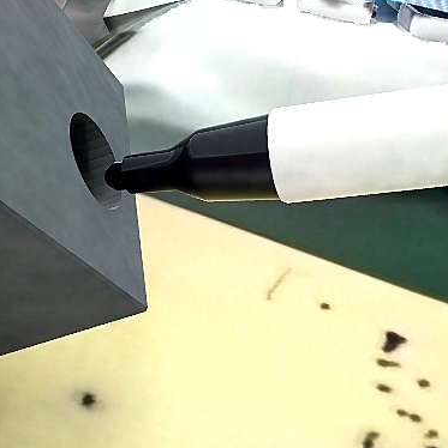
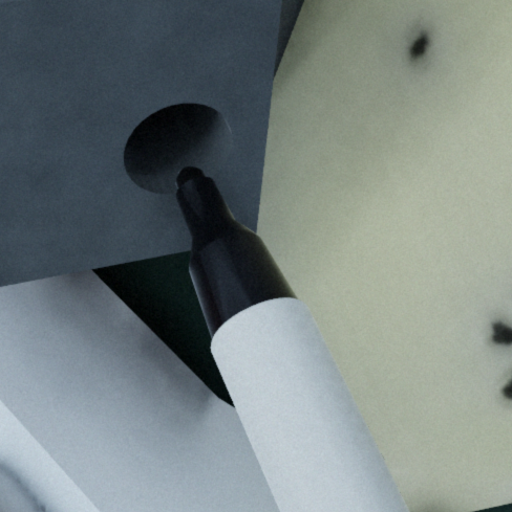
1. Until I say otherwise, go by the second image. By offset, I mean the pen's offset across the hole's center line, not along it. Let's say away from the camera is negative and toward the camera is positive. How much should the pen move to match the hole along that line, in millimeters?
+3.6 mm

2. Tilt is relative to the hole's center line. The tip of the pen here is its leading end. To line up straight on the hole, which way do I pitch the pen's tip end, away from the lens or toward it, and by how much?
Away from the lens, 11°

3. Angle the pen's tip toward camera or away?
away

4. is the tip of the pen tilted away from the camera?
no
